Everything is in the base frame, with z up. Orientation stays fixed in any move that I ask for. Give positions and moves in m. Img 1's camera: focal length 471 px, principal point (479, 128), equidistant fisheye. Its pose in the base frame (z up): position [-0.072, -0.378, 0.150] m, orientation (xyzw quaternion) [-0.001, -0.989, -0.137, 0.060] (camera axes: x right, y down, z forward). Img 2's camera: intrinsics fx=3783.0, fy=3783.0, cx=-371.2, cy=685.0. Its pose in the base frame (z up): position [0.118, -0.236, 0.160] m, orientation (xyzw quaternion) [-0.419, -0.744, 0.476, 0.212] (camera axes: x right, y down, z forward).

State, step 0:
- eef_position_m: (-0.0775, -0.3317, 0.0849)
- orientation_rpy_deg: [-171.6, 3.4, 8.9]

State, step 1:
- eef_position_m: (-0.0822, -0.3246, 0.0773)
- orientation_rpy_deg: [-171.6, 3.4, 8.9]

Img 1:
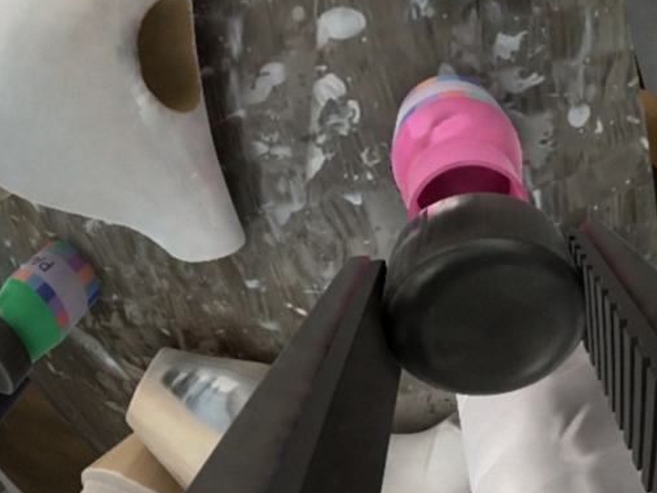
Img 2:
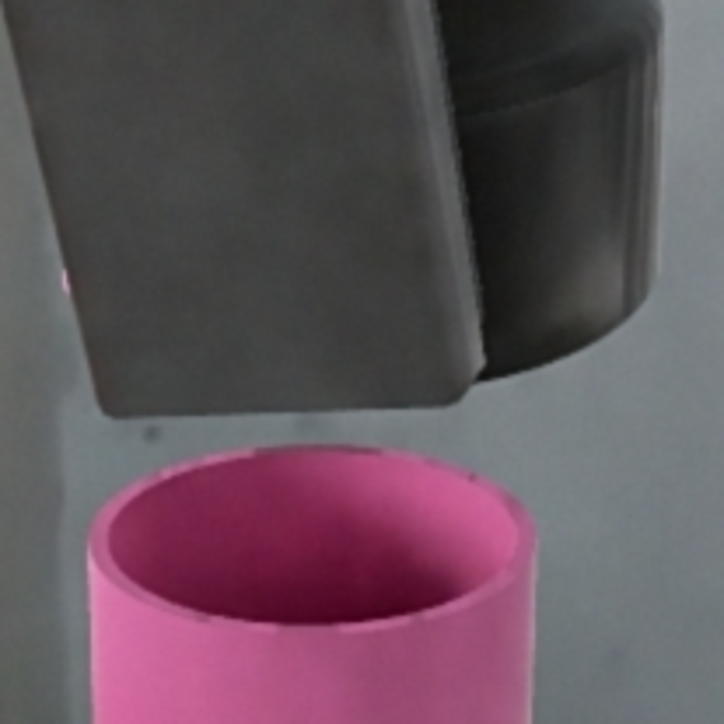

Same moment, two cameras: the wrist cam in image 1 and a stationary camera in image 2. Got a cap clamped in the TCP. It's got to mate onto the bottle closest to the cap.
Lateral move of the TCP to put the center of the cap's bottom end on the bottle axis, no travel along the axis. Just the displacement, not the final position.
(0.0001, -0.0031, 0.0000)
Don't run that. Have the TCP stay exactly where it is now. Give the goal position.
(-0.0822, -0.3246, 0.0773)
